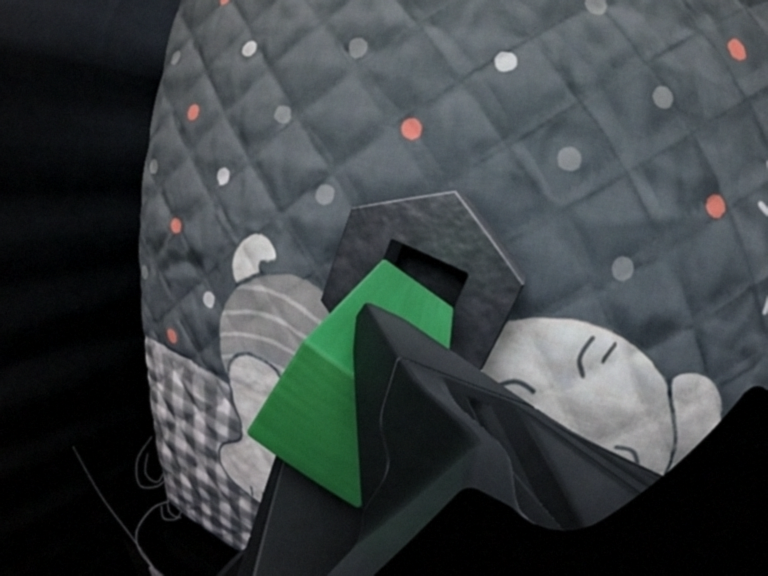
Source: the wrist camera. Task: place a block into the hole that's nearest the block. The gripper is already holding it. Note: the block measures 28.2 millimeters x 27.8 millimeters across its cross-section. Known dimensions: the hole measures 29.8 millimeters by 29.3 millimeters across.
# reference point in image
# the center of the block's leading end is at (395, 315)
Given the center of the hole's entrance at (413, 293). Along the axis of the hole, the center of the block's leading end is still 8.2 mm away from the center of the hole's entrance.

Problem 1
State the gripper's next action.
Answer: Swing the block's tail end 10° left and 5° up in the image, pivoting on its leading end. Twist it 14° counterclockwise, as seen from its tail end. Move the block 3.7 mm right and 6.1 mm up in the image. Then slide it straight in.
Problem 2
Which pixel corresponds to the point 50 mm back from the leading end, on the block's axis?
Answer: (357, 389)
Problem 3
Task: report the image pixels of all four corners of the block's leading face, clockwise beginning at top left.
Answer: (384, 257), (454, 308), (406, 367), (340, 321)
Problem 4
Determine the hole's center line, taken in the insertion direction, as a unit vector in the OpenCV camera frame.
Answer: [0.36, -0.18, 0.92]
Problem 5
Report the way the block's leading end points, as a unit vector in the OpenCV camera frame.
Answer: [0.20, -0.27, 0.94]
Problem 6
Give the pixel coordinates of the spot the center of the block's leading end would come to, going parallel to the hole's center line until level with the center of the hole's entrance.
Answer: (403, 309)
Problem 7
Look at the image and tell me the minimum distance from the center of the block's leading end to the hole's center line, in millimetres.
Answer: 7.1 mm
